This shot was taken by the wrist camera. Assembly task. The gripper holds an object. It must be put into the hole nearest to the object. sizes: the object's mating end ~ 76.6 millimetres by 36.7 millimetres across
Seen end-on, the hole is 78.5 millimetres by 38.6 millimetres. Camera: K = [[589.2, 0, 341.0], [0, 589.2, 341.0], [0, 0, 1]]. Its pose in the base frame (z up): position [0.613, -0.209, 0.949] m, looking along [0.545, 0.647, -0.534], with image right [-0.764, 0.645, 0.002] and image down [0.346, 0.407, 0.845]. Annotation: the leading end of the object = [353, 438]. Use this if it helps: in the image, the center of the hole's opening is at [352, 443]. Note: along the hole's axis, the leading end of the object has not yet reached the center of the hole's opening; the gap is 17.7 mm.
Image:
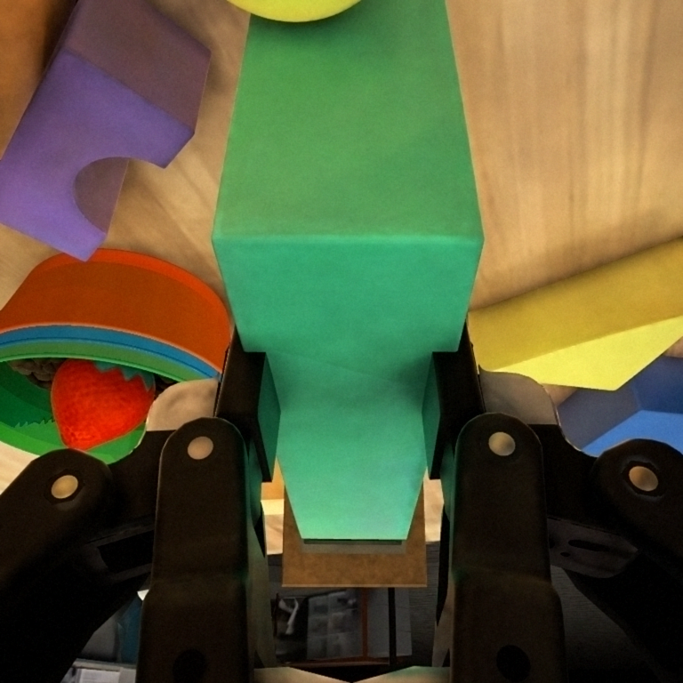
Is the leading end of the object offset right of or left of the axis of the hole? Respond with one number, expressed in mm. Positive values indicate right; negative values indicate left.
0
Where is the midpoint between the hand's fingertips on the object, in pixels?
[350, 299]
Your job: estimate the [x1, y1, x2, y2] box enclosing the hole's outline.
[303, 351, 401, 545]
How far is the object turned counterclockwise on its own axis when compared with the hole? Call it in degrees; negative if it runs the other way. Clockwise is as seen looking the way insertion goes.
0
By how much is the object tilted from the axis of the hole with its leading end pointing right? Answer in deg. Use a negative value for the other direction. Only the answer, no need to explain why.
1
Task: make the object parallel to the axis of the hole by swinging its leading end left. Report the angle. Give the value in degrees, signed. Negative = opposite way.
1
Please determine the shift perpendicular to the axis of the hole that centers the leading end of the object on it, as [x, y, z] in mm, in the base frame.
[0.4, -0.3, 0.1]
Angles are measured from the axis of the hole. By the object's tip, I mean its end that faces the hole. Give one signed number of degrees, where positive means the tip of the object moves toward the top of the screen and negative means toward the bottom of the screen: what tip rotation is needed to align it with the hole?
17
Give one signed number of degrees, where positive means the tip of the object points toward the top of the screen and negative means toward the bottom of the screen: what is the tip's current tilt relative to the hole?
-17
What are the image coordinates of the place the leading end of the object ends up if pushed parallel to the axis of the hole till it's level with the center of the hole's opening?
[353, 443]
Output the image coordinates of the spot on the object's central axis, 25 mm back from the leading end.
[352, 408]
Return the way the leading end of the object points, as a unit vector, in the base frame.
[0.63, 0.78, 0.01]
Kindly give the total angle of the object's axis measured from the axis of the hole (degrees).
17
